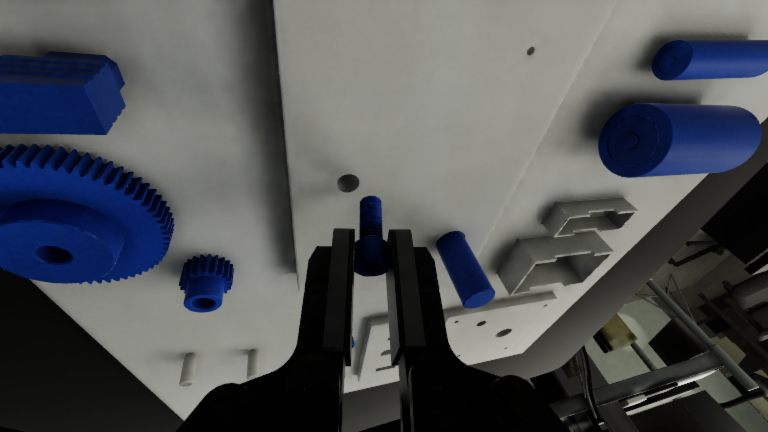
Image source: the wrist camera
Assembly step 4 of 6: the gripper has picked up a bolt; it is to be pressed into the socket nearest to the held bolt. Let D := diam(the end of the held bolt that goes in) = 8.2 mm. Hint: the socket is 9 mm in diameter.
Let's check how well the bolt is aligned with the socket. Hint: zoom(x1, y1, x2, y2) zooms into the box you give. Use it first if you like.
zoom(290, 140, 440, 290)
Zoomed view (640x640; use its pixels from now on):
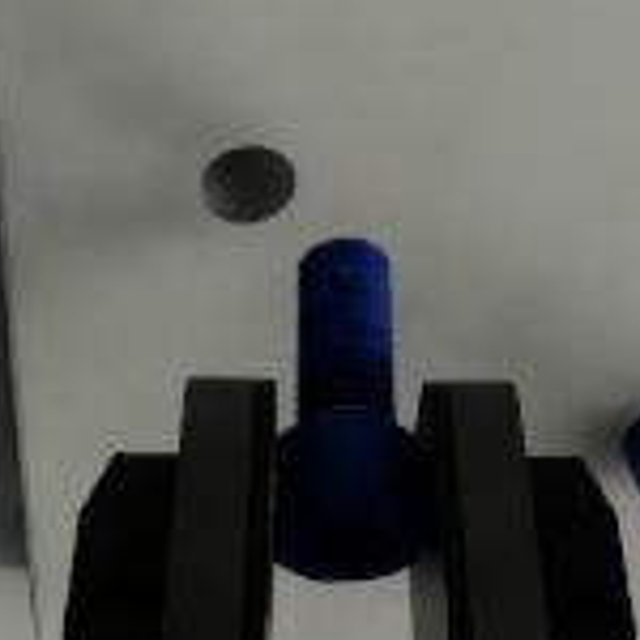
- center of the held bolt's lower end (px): (344, 266)
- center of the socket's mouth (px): (247, 186)
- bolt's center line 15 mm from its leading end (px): (345, 403)
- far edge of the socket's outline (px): (258, 221)
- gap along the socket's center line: 11 mm
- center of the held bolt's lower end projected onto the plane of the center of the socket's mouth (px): (319, 189)
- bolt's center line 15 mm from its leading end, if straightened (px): (383, 387)
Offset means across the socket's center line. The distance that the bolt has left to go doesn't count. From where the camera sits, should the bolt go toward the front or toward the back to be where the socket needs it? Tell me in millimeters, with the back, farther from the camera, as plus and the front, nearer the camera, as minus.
-3 mm
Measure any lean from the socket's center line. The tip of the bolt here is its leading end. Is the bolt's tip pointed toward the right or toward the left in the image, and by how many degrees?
Toward the right, 13°
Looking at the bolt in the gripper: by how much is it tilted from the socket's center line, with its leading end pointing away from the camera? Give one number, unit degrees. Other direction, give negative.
-4
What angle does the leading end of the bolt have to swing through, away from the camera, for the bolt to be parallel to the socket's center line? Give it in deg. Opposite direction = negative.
4
